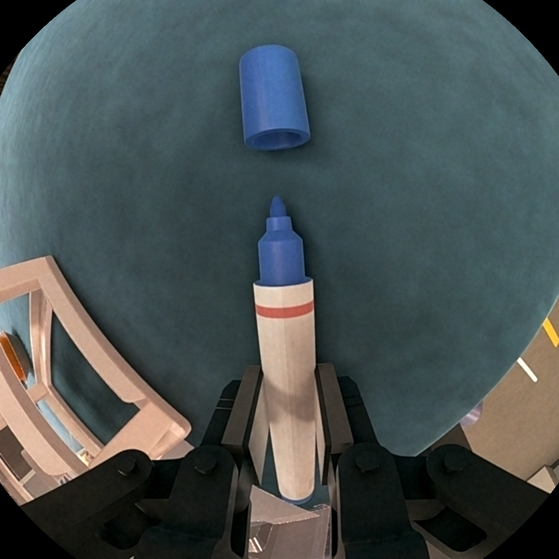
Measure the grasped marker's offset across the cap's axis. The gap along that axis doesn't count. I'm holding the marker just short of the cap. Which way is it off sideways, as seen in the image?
Left.
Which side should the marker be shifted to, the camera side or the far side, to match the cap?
The camera side, 3.7 mm.
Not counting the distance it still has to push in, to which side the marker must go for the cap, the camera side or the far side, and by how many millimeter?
To the camera side, 3.7 mm.
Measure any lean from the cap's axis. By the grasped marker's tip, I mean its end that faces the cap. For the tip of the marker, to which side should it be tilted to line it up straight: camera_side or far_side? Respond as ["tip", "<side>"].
["tip", "camera_side"]
